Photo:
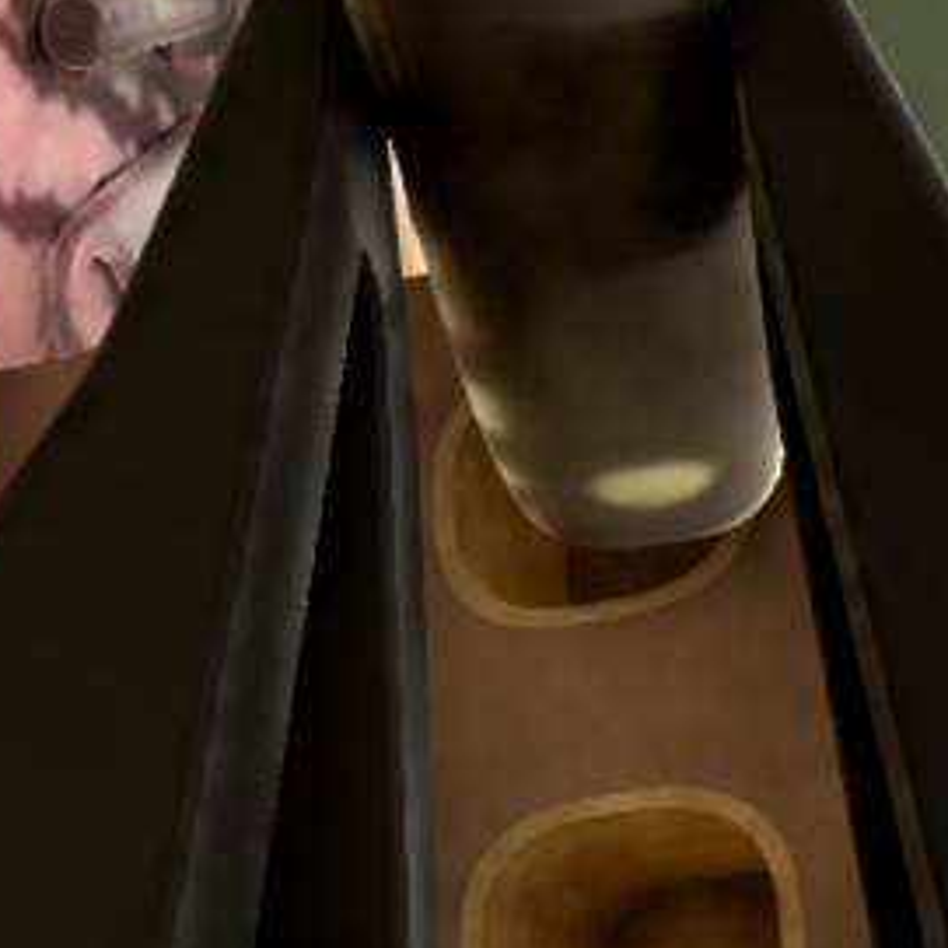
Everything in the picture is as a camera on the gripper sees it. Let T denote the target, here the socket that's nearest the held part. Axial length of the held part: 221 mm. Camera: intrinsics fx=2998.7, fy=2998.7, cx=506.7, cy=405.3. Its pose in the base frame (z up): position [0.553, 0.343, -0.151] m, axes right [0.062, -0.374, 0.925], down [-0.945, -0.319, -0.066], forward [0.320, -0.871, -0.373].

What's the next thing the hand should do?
Swing the held part's rear end 15° left, pivoting on its leading end. Move the held part 0.0049 m left and 0.0012 m toward the bottom of the picture. Then push it straight in.
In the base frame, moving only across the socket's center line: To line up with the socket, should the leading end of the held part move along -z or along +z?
-z
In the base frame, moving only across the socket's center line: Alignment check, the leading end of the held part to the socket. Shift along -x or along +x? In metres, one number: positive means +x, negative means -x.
-0.0015
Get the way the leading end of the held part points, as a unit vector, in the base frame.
[-0.02, -0.96, -0.26]
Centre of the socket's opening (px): (590, 479)
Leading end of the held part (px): (644, 441)
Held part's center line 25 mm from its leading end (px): (612, 297)
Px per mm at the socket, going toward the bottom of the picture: 14.0
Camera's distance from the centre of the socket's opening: 20.4 cm
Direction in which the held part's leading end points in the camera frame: [0.12, 0.35, 0.93]
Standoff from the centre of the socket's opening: 0.0029 m
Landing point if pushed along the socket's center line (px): (658, 454)
